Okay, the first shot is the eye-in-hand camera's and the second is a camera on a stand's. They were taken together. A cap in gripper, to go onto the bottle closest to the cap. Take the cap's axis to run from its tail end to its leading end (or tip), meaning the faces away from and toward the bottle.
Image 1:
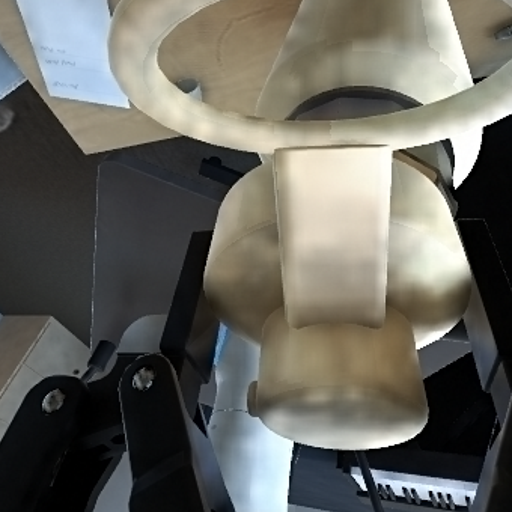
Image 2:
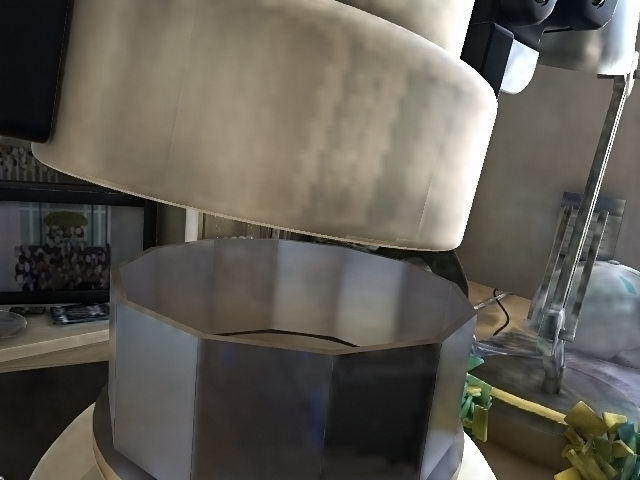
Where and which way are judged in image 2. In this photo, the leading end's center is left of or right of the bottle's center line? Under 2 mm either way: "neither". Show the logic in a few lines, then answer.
Leading end at [259, 198], bottle at [296, 276]
Gap along the axis ≈ 13.6 mm
Pushed straight on, it lands at [253, 272]
Its miss has a component of 42.6 px left
Scale that way ≈ 5.48 px/mm
Offset = 42.6 / 5.48 = 7.8 mm
Answer: left
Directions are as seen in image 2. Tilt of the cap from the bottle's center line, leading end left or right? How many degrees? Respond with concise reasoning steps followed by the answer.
Leading end at [259, 198]
30 mm back along its center line: [296, 24]
If it were straight, that would be at [273, 17]
The difference has a component of 22.7 px right
At about 6.04 px/mm, that's 22.7 / 6.04 = 3.8 mm
Its tail end leans asin(3.8 / 30) = 7° that way, so its leading end points left
Answer: left, 7°
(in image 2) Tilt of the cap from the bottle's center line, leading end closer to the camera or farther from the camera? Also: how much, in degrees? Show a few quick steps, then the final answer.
Leading end at [259, 198]
30 mm back along its center line: [296, 24]
If it were straight, that would be at [273, 17]
The difference has a component of 2.2 px farther from the camera
At about 1.38 px/mm, that's 2.2 / 1.38 = 1.6 mm
Its tail end leans asin(1.6 / 30) = 3° that way, so its leading end points closer to the camera
Answer: closer, 3°
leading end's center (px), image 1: [330, 235]
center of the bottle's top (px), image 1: [354, 214]
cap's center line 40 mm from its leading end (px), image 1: [335, 366]
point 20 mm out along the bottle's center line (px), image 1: [350, 262]
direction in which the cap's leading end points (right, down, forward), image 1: [0.08, -0.64, 0.76]
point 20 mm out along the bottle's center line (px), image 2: [306, 166]
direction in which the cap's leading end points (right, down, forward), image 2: [-0.22, 0.96, 0.14]
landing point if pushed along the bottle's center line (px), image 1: [334, 204]
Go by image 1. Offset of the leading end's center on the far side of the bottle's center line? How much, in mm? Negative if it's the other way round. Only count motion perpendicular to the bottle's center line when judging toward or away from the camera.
-3.4
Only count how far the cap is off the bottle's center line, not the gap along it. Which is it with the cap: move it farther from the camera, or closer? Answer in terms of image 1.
Move it farther from the camera, 3.4 mm.
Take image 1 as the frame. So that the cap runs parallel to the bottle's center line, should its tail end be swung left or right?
left
